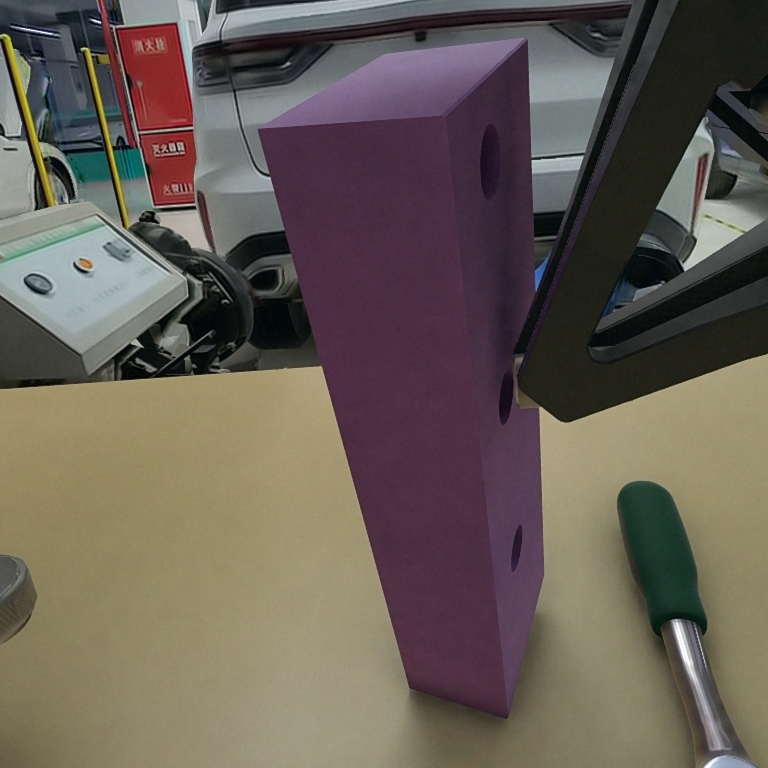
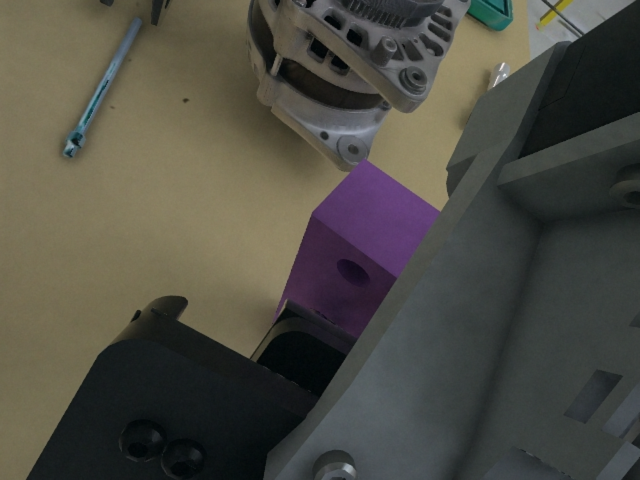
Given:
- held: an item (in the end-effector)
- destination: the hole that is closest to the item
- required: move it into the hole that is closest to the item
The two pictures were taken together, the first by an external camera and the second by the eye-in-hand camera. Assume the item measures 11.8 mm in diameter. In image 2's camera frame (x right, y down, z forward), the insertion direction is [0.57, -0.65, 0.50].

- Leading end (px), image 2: (313, 314)
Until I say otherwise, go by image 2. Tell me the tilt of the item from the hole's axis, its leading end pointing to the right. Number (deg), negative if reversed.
-14
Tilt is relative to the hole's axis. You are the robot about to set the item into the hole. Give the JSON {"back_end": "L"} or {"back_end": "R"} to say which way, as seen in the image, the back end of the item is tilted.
{"back_end": "R"}
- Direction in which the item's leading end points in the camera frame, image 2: [0.36, -0.75, 0.56]
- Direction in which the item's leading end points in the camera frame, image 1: [-0.97, 0.08, 0.24]
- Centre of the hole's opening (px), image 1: (506, 396)
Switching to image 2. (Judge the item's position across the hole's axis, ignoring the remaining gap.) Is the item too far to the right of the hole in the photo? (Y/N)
N
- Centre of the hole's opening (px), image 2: (319, 318)
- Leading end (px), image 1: (515, 381)
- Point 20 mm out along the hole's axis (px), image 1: (598, 406)
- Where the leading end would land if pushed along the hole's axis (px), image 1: (501, 380)
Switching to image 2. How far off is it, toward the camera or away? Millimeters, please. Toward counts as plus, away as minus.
+7 mm
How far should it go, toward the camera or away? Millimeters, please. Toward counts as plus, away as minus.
-7 mm
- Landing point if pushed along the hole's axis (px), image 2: (317, 309)
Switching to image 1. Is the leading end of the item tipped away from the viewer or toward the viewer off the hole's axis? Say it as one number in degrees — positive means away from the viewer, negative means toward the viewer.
-10
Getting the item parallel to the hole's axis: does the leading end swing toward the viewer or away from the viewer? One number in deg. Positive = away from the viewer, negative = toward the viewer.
10
